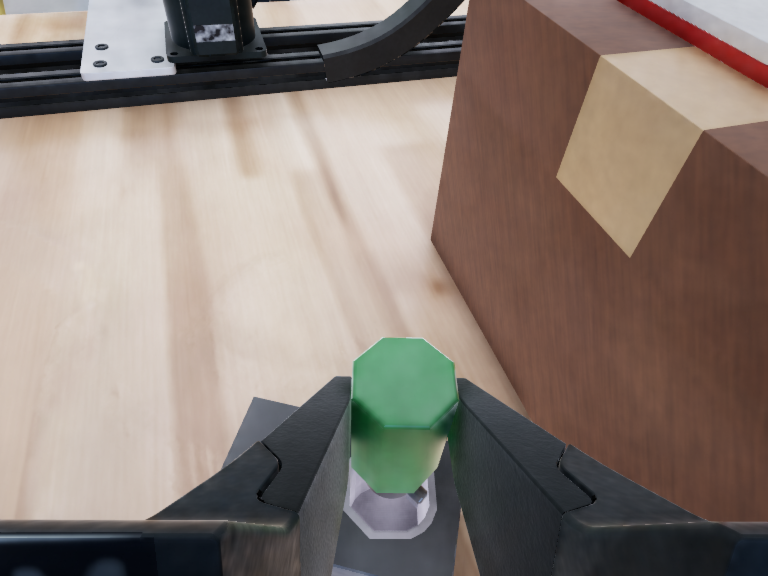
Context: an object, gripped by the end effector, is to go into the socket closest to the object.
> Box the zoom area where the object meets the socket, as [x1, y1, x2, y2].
[250, 276, 550, 576]
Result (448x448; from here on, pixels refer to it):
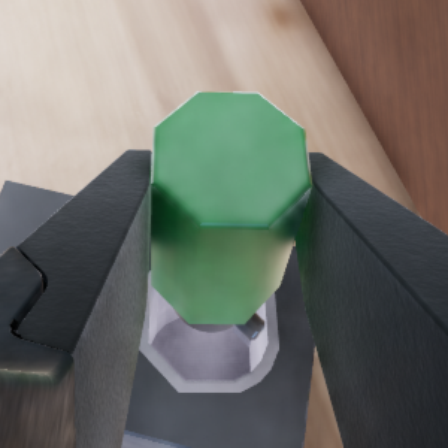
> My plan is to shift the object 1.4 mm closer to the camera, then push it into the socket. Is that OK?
Yes. It's already straight, so go ahead.
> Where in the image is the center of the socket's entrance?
(208, 318)
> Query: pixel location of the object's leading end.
(209, 295)
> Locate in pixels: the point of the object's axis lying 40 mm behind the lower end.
(227, 179)
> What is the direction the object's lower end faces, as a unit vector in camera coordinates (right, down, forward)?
[-0.05, 0.66, 0.75]
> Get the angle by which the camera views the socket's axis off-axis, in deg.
21.0°
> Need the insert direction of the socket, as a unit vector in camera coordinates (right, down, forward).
[-0.05, 0.67, 0.74]
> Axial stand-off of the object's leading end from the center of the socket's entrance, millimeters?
6.6 mm
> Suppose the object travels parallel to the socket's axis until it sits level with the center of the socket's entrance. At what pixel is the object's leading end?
(207, 310)
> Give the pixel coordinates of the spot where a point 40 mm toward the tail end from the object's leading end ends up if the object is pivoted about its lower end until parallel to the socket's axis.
(228, 174)
